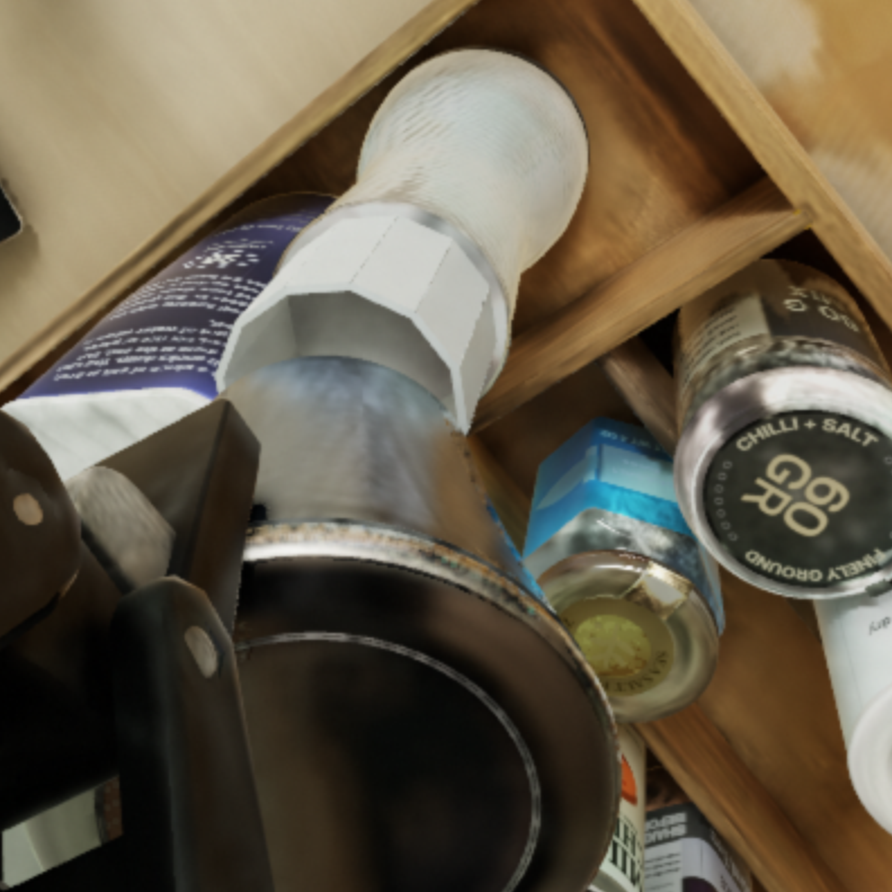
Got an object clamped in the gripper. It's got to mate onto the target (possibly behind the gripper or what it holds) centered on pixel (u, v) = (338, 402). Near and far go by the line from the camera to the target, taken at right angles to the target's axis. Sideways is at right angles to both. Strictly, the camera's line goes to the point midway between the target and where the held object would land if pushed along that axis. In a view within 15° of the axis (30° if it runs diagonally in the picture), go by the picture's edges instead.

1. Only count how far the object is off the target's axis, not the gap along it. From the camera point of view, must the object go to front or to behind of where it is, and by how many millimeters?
To front, 11 mm
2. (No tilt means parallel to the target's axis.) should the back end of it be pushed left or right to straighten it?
left
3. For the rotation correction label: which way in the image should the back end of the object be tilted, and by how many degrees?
Left, 13°
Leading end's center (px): (326, 490)
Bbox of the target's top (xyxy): [216, 281, 467, 515]
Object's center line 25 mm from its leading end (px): (323, 591)
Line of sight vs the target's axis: 31°
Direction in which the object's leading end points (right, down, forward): [0.01, -0.33, 0.94]
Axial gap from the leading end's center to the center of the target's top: 6 mm
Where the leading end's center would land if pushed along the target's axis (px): (337, 470)
